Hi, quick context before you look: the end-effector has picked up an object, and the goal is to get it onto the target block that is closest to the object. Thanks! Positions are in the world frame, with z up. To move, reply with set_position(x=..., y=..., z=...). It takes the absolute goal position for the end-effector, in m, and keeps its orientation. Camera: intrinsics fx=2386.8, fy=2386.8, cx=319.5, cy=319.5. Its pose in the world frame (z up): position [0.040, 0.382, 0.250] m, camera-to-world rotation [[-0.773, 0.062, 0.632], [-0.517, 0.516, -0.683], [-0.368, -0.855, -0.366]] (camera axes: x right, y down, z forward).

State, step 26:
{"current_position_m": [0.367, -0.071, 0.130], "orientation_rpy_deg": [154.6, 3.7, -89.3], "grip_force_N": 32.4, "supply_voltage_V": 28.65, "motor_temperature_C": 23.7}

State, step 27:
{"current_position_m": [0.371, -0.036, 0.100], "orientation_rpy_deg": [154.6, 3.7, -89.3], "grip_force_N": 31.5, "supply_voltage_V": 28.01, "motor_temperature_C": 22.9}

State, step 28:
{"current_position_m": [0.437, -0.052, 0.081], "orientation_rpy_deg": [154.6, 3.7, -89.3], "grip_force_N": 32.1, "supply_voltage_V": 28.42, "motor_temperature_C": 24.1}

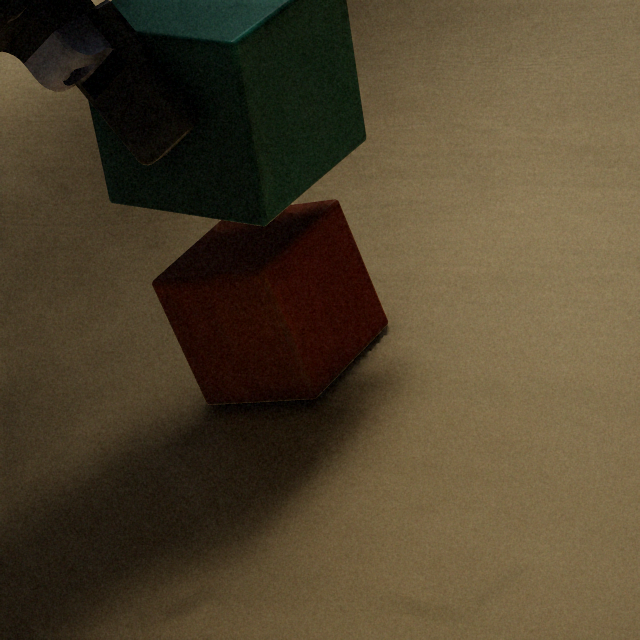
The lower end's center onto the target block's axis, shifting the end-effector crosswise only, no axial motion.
set_position(x=0.444, y=-0.051, z=0.081)

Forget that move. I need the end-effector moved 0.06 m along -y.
set_position(x=0.437, y=-0.112, z=0.081)

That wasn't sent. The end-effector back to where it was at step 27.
set_position(x=0.371, y=-0.036, z=0.100)

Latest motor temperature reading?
24.1 C
